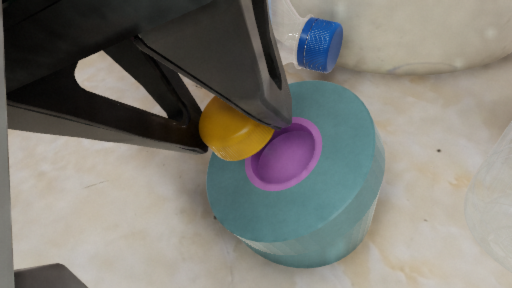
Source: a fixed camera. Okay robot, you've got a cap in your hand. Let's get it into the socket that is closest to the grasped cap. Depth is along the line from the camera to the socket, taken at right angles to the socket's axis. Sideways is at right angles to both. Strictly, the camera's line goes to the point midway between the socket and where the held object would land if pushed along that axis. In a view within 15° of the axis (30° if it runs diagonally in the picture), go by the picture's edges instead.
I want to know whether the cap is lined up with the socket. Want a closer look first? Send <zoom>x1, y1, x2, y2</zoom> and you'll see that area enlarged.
<zoom>200, 70, 370, 240</zoom>
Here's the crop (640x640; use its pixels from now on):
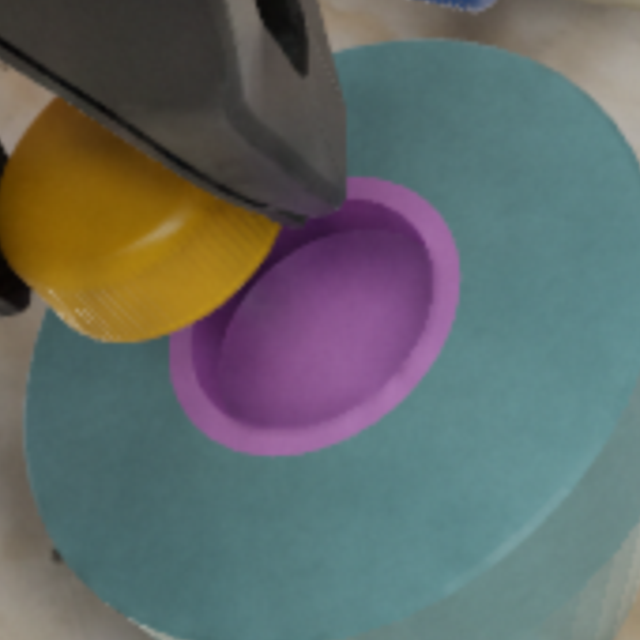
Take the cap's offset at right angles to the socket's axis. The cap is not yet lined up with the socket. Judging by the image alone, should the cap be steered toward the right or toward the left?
Toward the right
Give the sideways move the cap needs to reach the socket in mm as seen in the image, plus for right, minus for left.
+5 mm
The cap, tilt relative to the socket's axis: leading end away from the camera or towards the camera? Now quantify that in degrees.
0°
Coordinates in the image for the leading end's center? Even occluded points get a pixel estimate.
[165, 217]
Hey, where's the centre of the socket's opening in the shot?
[307, 309]
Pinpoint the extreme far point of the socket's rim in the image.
[243, 240]
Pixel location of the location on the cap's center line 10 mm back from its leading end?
[114, 162]
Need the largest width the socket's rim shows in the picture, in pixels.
269 px
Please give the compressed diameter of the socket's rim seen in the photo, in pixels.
200 px
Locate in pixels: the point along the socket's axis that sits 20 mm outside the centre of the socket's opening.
[224, 214]
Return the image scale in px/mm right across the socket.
8.7
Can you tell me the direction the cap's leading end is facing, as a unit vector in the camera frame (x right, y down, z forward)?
[0.49, 0.51, 0.71]
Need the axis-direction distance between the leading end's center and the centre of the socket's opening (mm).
24 mm
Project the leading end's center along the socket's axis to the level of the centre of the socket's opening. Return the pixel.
[273, 333]
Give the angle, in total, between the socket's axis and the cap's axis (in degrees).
0°
